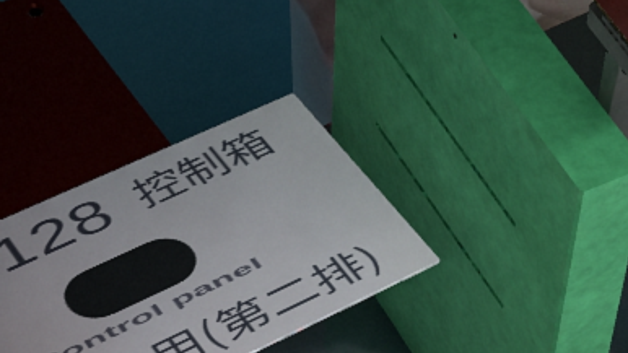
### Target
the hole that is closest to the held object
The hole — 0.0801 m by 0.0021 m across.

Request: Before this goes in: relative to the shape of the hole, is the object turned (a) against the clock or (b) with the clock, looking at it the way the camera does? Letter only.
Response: a
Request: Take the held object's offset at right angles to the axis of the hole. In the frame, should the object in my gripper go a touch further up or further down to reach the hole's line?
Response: up
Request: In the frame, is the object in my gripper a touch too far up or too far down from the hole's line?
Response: down
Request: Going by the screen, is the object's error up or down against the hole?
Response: The error is down on the screen.
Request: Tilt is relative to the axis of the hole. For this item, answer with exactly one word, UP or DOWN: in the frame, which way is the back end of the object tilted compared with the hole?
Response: DOWN
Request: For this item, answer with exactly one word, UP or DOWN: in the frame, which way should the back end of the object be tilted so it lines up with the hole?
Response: UP
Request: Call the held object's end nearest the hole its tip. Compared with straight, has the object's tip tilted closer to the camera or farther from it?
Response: Farther from the camera.
